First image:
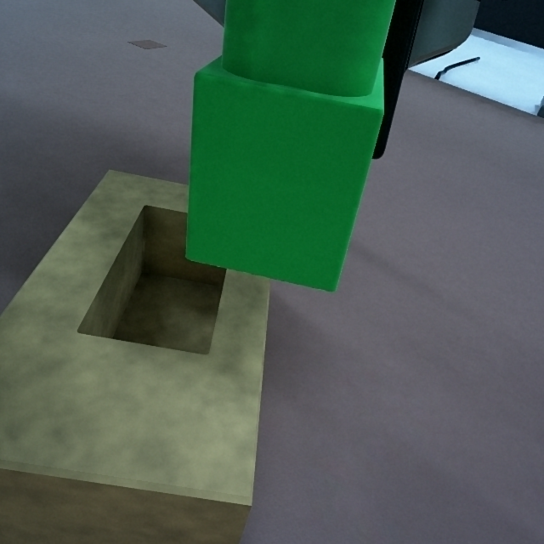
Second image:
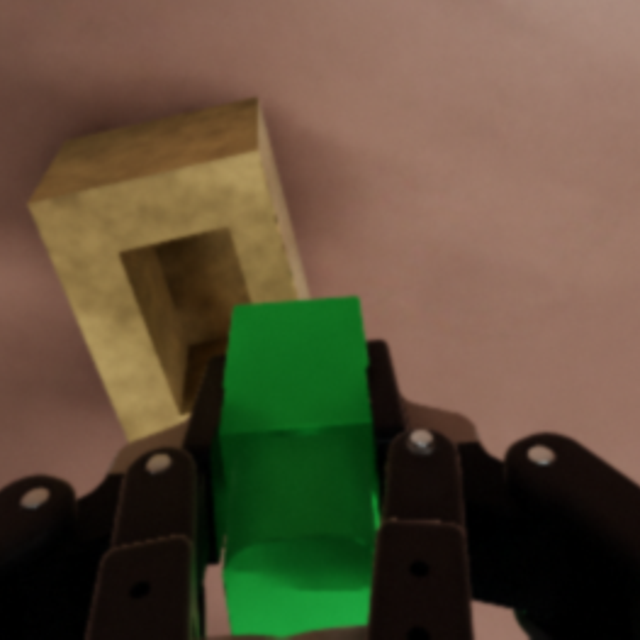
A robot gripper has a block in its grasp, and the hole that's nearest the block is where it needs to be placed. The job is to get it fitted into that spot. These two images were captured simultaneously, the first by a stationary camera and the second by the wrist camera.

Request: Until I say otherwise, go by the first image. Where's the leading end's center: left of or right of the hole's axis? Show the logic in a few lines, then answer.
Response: Leading end at (284, 208), hole at (171, 267)
Gap along the axis ≈ 29.5 mm
Pushed straight in, it lands at (263, 296)
Its miss has a component of 95.9 px right
Scale that way ≈ 3.44 px/mm
Offset = 95.9 / 3.44 = 27.9 mm
Answer: right
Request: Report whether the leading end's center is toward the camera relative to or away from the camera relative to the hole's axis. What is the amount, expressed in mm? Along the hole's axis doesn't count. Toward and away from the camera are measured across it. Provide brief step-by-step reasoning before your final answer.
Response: The first image: leading end at (284, 208), hole at (171, 267)
The second image: leading end at (304, 398), hole at (202, 326)
Let g be the gap along the axis, d the offset away from the first image's camera, and s the offset to the right in the first image
s ≈ 27.9 mm
In the first image it looks 17.3 mm out along the axis: 0.79 g + 0.6 d - 0.07 s = 17.3
In the second image it looks 16.5 mm out along the axis: 0.67 g - 0.69 d - 0.28 s = 16.5
Solving: g = 29.4 mm, d = -6.7 mm
Answer: toward, 6.7 mm
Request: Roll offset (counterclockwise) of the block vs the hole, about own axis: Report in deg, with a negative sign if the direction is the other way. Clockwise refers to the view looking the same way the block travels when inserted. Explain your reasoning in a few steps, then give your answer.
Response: Across its leading end, its midline runs from (225, 195) to (345, 221)
Matched to the hole, that would run from (223, 199) to (345, 217)
So it's rolled about 8° clockwise
Answer: -8
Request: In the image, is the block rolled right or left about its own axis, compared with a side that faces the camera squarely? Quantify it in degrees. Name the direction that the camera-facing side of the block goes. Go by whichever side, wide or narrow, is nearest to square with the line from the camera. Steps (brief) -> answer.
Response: Across its leading end, its midline runs from (225, 195) to (345, 221)
Square to the camera, that would run from (223, 198) to (345, 219)
So it's rolled about 5° left
Answer: left, 5°
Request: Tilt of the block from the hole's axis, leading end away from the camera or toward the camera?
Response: toward
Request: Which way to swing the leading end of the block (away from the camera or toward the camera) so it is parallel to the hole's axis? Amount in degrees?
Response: away, 2°
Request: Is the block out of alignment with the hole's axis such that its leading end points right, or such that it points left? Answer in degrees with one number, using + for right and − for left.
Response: 3
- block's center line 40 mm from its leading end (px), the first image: (314, 38)
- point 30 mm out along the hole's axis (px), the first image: (179, 175)
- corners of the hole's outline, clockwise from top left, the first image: (144, 204), (236, 222), (208, 355), (75, 332)
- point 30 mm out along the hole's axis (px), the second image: (194, 410)
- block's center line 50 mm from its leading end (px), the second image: (308, 615)
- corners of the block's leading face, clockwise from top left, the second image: (232, 304), (359, 294), (369, 482), (256, 492)
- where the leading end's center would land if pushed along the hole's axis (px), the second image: (297, 318)
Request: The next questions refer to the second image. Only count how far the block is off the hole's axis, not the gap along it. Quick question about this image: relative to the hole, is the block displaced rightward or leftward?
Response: It's displaced rightward.
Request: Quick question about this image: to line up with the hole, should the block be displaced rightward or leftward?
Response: It should be displaced leftward.
